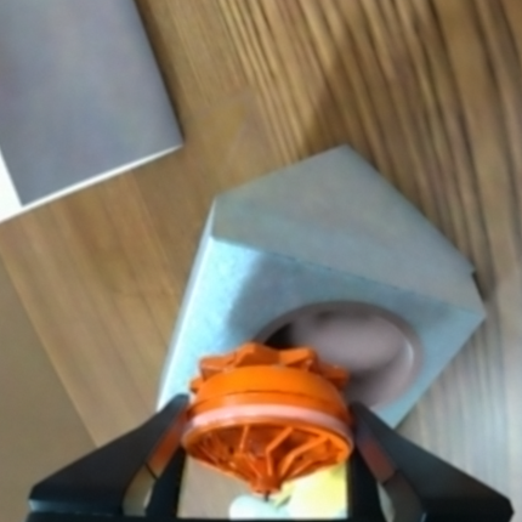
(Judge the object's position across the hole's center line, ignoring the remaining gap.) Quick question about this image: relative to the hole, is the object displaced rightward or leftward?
It's displaced leftward.
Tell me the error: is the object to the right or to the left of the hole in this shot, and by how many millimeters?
To the left, 22.0 millimeters
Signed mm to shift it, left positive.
-22.0 mm
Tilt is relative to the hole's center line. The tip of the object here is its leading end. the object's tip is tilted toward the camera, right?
yes
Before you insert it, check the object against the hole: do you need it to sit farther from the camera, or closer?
Farther
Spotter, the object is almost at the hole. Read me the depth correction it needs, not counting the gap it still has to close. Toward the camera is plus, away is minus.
-12.4 mm
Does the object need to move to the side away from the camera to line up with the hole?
Yes
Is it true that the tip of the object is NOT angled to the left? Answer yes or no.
yes
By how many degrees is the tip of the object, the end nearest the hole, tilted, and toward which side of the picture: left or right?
3° to the right
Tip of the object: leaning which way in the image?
Right
